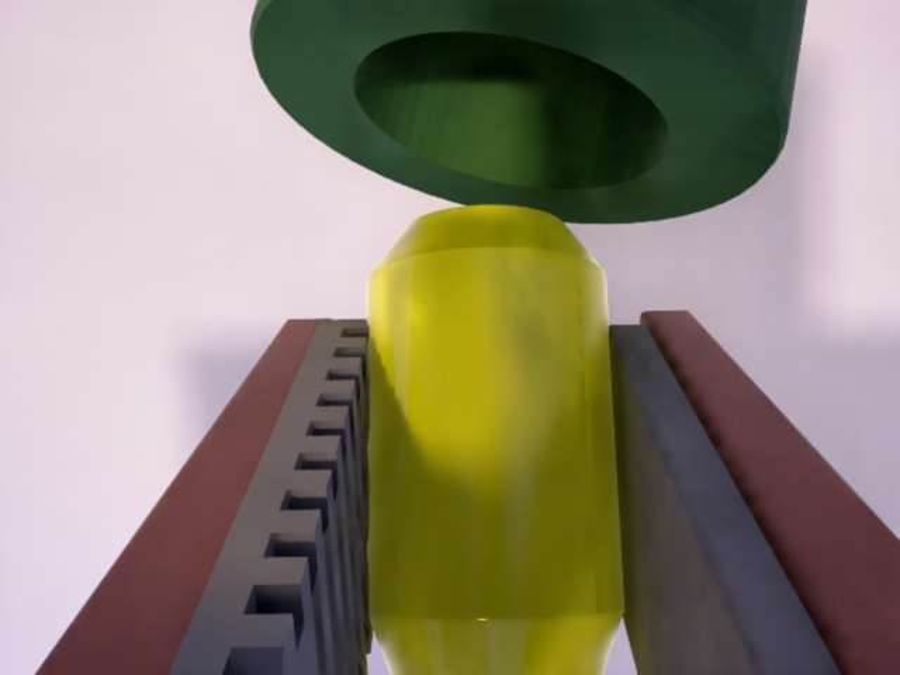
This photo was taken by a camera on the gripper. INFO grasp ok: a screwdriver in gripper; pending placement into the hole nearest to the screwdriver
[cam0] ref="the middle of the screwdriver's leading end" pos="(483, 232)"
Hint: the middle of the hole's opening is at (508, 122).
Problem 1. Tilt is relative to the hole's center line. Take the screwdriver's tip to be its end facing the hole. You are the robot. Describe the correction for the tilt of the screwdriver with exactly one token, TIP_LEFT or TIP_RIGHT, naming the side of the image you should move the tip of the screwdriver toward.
TIP_RIGHT
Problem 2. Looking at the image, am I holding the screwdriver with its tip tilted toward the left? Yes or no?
Yes
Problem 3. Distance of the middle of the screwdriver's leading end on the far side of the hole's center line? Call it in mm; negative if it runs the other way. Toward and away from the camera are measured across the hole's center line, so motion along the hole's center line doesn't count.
11.8
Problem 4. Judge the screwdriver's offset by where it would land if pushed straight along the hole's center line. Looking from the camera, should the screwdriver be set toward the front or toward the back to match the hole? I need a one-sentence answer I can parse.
It should be set toward the front.
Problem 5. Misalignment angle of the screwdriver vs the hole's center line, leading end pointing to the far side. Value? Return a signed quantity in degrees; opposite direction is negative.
1
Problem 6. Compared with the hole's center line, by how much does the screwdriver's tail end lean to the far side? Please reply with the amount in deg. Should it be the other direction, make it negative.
-1
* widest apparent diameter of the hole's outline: 321 px
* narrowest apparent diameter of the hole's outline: 145 px
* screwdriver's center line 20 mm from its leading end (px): (492, 484)
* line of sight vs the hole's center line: 64°
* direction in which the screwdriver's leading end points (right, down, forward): [-0.03, -0.97, 0.23]
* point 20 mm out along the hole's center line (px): (445, 404)
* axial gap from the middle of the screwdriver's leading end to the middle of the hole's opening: 4.0 mm
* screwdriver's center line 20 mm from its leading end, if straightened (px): (428, 478)
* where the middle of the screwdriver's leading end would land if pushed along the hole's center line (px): (493, 186)
